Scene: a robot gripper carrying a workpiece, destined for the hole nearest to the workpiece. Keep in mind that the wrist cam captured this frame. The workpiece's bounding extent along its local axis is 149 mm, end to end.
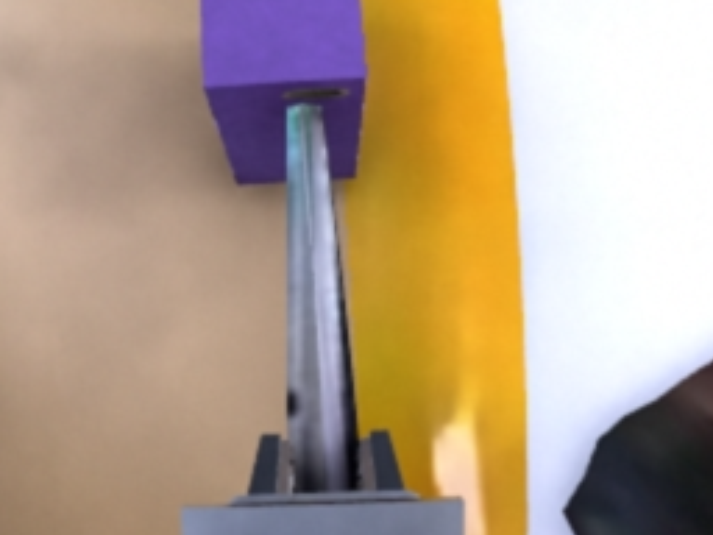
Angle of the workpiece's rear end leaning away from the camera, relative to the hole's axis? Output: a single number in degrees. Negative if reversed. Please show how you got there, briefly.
If it were straight, the workpiece would be seen about 67° from end-on
It's seen about 72° from end-on
Its rear end leans 72 - 67 = 5° further from the camera, so its leading end points nearer to the camera
So: +5
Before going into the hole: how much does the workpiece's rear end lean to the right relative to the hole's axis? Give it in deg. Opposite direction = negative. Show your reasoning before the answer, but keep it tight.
Leading end at (304, 104)
50 mm back along its center line: (316, 328)
If it were straight, that would be at (317, 326)
The difference has a component of 0.6 px to the left
At about 4.74 px/mm, that's 0.6 / 4.74 = 0.1 mm
Its rear end leans asin(0.1 / 50) = 0° that way
So: 0
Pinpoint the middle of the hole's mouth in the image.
(315, 93)
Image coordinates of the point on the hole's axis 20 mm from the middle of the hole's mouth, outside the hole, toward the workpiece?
(321, 178)
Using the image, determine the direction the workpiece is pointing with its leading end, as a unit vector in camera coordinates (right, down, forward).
[-0.05, -0.99, -0.09]
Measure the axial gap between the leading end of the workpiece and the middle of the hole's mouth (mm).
2.3 mm
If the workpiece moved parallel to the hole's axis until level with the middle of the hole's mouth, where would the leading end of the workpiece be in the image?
(303, 94)
